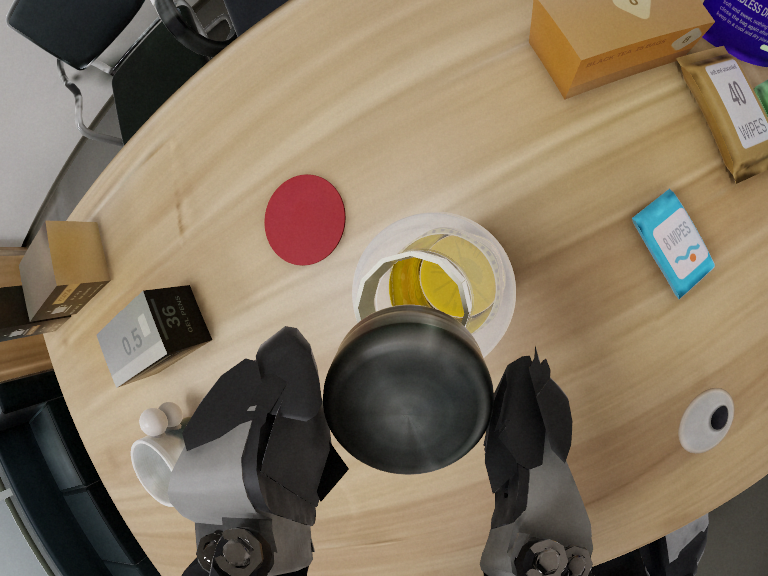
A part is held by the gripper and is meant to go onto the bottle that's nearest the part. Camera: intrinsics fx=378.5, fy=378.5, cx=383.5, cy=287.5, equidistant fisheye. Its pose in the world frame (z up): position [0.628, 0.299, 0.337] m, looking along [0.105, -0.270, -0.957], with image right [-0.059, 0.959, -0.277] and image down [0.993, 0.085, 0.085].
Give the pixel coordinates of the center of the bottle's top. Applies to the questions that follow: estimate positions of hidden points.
(409, 310)

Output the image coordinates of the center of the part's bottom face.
(409, 376)

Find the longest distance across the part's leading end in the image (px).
150 px

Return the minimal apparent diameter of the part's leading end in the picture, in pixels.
134 px

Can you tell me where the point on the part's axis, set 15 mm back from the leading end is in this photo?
(408, 404)

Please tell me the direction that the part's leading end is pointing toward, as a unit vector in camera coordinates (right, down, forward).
[0.07, -0.22, 0.97]

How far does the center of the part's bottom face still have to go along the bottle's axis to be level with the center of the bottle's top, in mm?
Unclear from nearly end-on: about 11 to 23 mm. A look from the side would help.

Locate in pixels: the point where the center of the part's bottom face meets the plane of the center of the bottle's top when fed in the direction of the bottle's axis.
(418, 363)

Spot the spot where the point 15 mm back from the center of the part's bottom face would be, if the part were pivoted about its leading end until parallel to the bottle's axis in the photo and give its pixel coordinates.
(395, 396)

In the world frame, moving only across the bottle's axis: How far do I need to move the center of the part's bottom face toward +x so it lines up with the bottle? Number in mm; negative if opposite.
-16

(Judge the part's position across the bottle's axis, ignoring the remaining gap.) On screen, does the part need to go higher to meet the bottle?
Yes

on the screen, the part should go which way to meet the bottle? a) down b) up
b

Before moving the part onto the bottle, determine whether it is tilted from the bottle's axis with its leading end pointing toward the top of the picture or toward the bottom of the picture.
Up

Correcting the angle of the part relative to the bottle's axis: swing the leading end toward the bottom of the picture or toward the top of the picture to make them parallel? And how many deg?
Down, 8°

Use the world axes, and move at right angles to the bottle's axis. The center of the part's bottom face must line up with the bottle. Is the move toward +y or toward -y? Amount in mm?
-y, 4 mm

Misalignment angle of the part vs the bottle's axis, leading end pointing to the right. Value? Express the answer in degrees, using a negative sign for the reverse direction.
-12

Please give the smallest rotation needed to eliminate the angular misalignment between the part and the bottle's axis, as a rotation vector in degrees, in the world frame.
[12, -7, 0]

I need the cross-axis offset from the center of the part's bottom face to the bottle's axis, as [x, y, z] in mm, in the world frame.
[-16.2, -4.0, 0.0]

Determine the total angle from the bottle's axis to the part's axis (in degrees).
14°
